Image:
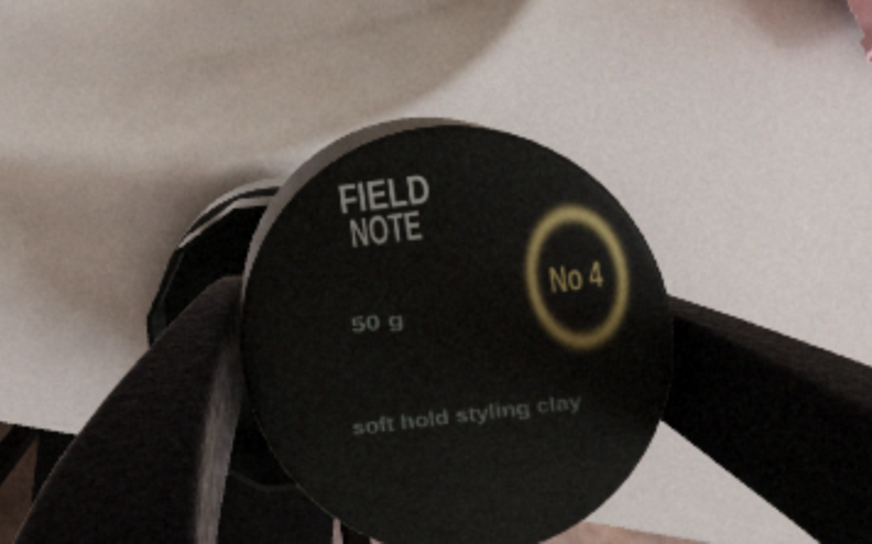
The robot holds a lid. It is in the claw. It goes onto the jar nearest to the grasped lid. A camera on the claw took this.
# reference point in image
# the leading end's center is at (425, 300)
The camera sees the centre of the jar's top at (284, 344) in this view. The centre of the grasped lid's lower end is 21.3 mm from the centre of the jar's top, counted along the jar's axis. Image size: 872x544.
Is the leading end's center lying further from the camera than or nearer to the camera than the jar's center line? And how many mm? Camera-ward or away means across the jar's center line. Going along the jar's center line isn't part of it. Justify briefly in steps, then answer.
Leading end at (425, 300), jar at (284, 344)
Gap along the axis ≈ 21.3 mm
Pushed straight on, it lands at (404, 273)
Its miss has a component of 33.3 px nearer to the camera
Scale that way ≈ 4.47 px/mm
Offset = 33.3 / 4.47 = 7.4 mm
Answer: 7.4 mm nearer

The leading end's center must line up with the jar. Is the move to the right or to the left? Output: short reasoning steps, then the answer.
Leading end at (425, 300), jar at (284, 344)
Gap along the axis ≈ 21.3 mm
Pushed straight on, it lands at (404, 273)
Its miss has a component of 136.8 px to the right
Scale that way ≈ 4.31 px/mm
Offset = 136.8 / 4.31 = 31.7 mm
Answer: left

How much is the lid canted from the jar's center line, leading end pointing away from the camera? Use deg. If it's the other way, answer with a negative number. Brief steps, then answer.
If it were straight, the lid would be seen about 20° from end-on
It's seen about 24° from end-on
Its back end leans 24 - 20 = 4° further from the camera, so its leading end points nearer to the camera
Answer: -4
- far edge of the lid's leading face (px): (483, 478)
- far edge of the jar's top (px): (329, 488)
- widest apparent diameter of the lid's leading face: 373 px
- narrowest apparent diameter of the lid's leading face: 364 px
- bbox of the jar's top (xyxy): [147, 201, 427, 492]
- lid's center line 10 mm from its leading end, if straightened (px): (438, 316)
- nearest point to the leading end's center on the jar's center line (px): (285, 383)
